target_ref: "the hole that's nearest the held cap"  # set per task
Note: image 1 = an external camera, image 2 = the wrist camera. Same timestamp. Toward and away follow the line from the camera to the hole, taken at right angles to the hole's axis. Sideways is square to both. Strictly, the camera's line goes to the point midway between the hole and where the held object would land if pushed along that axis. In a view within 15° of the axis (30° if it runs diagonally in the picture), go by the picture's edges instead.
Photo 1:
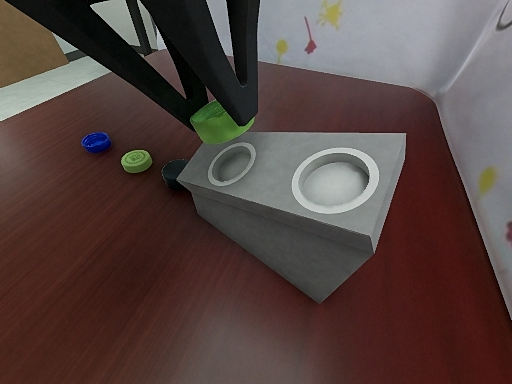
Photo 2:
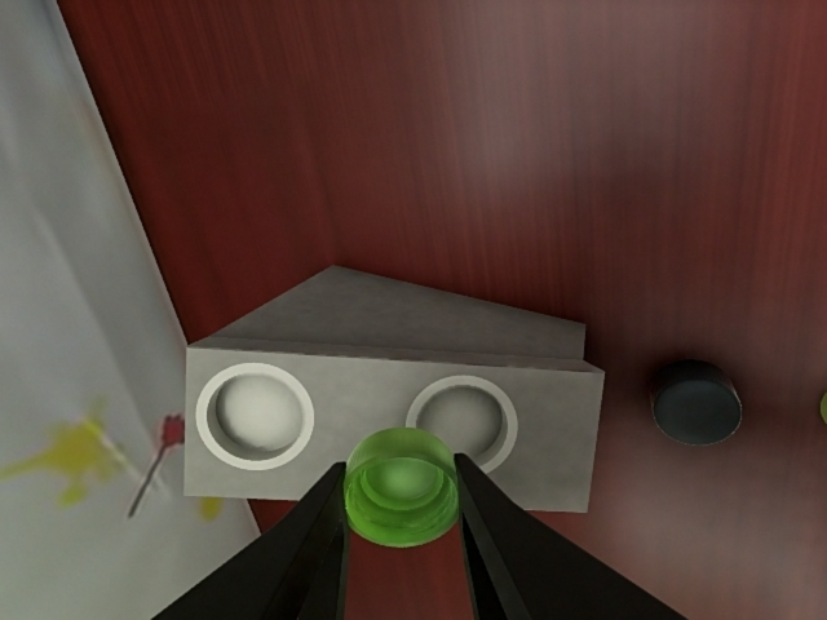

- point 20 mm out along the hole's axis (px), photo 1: (212, 142)
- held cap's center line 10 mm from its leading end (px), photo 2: (402, 494)
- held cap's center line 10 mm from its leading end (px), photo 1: (219, 111)
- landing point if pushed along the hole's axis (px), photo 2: (399, 428)
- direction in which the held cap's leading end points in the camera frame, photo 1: [0.36, 0.70, 0.61]
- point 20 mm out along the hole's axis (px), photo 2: (472, 453)
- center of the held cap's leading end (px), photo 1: (228, 129)
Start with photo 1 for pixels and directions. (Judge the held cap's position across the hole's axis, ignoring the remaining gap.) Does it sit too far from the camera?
No.
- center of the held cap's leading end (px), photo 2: (402, 469)
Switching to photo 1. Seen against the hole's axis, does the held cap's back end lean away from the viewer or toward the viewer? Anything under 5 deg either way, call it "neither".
away
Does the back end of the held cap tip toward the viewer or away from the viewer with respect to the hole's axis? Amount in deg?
6.5 deg away
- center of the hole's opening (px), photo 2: (461, 428)
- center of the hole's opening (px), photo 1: (230, 163)
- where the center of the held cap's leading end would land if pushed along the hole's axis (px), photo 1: (255, 164)
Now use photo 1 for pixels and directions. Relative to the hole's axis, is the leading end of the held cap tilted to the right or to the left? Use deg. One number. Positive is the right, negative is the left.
-10.9
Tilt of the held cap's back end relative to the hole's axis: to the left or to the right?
right
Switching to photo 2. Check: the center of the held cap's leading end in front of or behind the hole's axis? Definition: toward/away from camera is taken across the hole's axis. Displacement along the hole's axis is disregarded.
in front
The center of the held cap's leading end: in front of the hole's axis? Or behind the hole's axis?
in front
